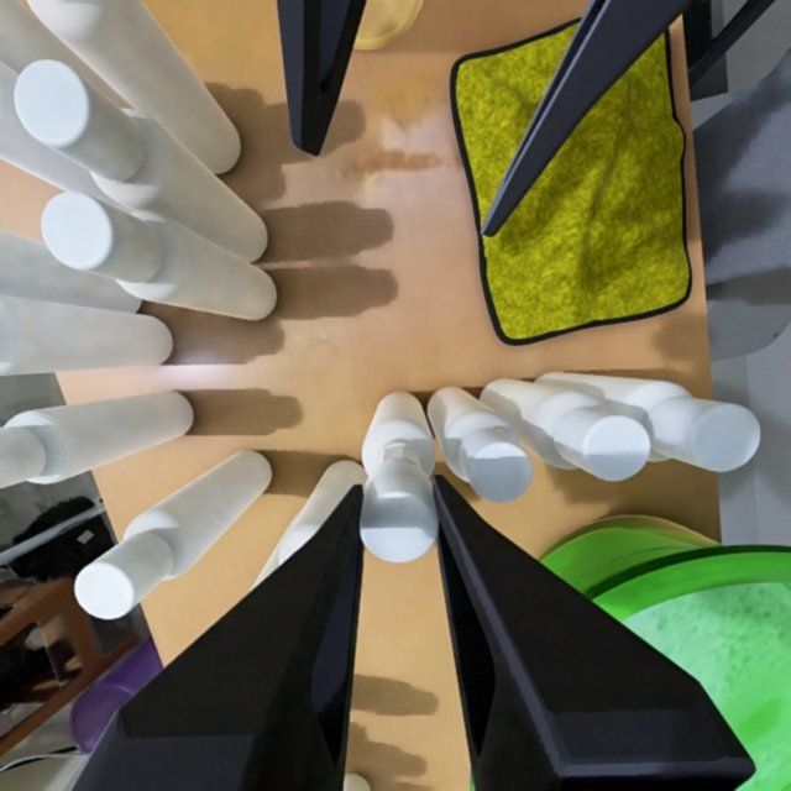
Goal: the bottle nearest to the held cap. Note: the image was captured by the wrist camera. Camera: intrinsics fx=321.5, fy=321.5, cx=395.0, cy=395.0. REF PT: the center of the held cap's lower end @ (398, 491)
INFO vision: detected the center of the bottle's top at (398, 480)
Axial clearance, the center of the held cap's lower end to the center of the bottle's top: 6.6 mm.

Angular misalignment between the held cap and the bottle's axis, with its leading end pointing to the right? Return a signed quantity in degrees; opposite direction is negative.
-1
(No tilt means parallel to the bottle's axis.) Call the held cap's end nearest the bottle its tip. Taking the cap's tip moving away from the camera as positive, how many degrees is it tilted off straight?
-5°
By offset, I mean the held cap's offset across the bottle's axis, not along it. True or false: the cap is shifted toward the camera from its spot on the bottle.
False
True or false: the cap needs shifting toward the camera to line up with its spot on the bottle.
True
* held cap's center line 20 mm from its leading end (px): (398, 524)
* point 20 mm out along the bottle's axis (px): (398, 504)
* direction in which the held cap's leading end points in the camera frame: [0.00, -0.23, 0.97]
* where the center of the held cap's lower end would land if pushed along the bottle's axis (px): (398, 484)
